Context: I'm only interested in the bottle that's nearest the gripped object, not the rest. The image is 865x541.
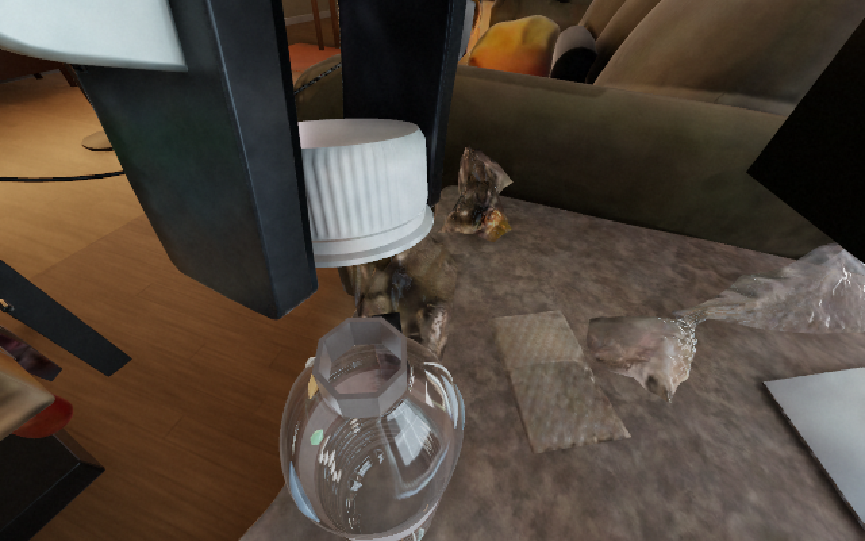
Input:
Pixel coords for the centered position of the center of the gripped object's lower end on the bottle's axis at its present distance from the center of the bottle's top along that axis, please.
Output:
(338, 241)

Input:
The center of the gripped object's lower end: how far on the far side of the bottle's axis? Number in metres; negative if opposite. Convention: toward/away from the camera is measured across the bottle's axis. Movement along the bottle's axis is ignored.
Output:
+0.0044

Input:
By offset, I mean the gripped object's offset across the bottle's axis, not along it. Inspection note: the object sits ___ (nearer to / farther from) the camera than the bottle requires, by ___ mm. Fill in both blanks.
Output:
Farther from, 4.4 mm

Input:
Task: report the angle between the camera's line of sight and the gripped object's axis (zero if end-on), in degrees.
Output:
67°

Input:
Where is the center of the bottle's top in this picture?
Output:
(361, 354)

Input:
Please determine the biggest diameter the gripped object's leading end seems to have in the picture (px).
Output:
180 px

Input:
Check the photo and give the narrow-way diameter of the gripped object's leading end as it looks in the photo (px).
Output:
71 px

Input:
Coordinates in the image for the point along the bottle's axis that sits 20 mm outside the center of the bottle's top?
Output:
(351, 305)

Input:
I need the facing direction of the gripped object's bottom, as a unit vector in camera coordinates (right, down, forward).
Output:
[0.02, 0.84, 0.54]

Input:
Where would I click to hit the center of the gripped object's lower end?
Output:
(348, 223)

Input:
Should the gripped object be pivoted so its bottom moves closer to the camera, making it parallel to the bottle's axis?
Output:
no

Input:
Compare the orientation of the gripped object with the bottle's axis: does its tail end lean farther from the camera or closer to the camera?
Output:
farther

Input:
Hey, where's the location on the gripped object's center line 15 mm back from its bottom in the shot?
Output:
(332, 134)

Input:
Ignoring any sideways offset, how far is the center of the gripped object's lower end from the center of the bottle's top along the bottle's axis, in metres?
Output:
0.0374 m

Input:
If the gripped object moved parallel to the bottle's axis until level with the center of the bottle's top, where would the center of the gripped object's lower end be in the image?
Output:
(367, 337)
